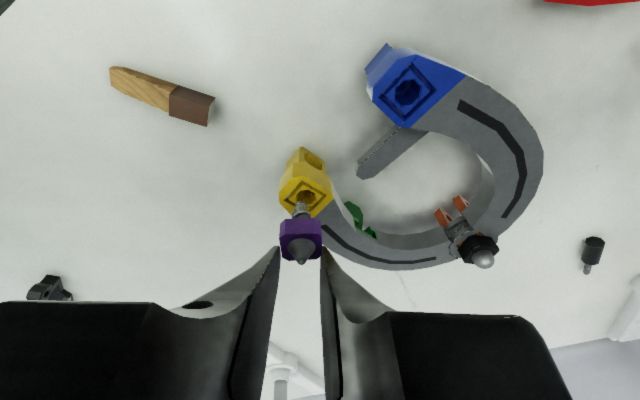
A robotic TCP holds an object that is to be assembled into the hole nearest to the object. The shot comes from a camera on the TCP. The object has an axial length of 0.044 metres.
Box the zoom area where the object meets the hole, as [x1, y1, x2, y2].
[230, 150, 330, 250]
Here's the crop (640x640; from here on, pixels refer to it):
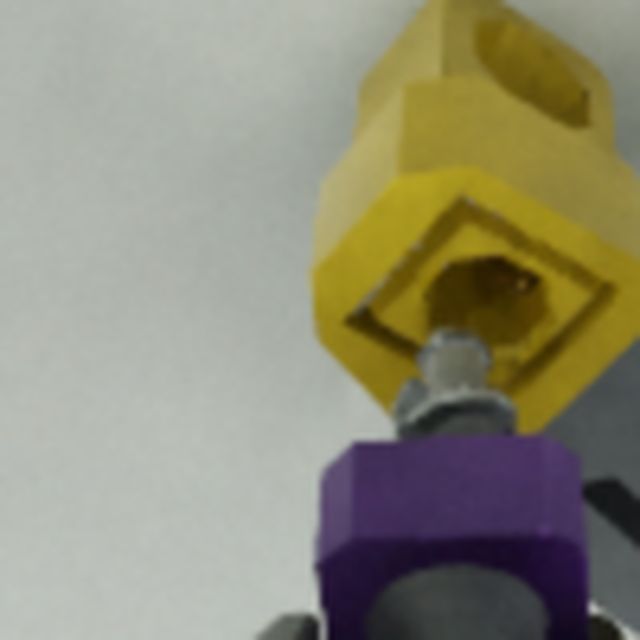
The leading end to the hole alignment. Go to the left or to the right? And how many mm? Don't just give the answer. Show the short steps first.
Leading end at (455, 343), hole at (484, 308)
Gap along the axis ≈ 8.7 mm
Pushed straight in, it lands at (456, 284)
Its miss has a component of 28.8 px to the left
Scale that way ≈ 10.1 px/mm
Offset = 28.8 / 10.1 = 2.9 mm
=> 2.9 mm right
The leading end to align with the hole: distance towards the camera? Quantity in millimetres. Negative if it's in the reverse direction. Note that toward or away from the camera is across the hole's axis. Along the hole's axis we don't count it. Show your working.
Leading end at (455, 343), hole at (484, 308)
Gap along the axis ≈ 8.7 mm
Pushed straight in, it lands at (456, 284)
Its miss has a component of 23.4 px nearer to the camera
Scale that way ≈ 7.76 px/mm
Offset = 23.4 / 7.76 = 3.0 mm
=> -3.0
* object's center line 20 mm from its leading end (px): (456, 496)
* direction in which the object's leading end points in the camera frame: [-0.06, -0.65, 0.76]
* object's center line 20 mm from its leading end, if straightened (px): (451, 496)
